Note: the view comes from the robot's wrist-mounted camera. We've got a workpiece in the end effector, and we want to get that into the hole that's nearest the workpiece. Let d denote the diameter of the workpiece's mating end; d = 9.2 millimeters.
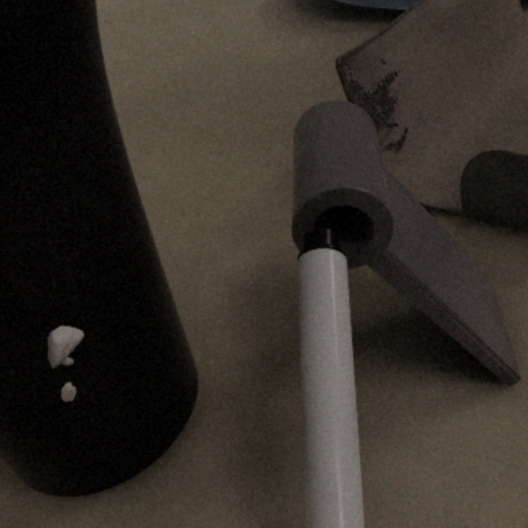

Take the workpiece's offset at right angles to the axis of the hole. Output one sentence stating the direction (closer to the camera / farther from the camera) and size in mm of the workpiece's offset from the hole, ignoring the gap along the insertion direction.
The workpiece is 1.2 mm closer to the camera.

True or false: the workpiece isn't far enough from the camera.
True

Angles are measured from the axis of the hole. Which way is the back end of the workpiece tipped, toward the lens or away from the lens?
Away from the lens

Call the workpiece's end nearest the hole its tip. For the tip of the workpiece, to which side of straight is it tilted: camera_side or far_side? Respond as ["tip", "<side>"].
["tip", "camera_side"]

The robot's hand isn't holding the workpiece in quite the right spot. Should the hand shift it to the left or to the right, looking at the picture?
It should shift it to the right.
